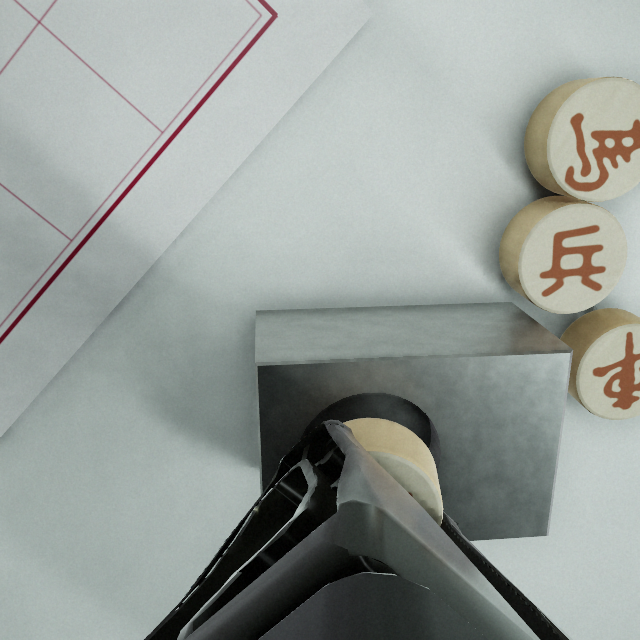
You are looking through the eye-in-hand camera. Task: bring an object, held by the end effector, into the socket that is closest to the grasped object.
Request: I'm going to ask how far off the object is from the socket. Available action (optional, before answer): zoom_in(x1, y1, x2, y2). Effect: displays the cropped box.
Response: zoom_in(230, 350, 520, 640)
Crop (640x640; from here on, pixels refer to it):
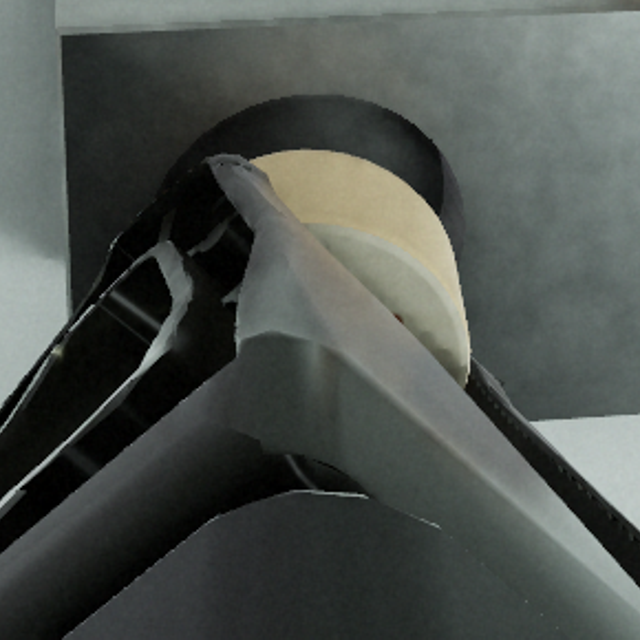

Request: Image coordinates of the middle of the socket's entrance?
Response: x=306, y=241

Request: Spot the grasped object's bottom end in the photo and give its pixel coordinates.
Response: x=309, y=272

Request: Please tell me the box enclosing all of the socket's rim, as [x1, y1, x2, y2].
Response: [144, 93, 463, 378]

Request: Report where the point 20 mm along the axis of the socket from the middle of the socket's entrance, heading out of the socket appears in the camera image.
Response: x=349, y=380

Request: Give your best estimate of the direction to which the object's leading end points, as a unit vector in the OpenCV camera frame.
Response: [0.07, -0.33, 0.94]

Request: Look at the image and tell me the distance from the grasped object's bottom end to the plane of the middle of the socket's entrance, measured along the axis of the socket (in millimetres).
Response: 5.1 mm

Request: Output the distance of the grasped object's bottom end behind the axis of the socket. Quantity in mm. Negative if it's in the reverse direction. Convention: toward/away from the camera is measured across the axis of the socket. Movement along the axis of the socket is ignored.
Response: -0.2
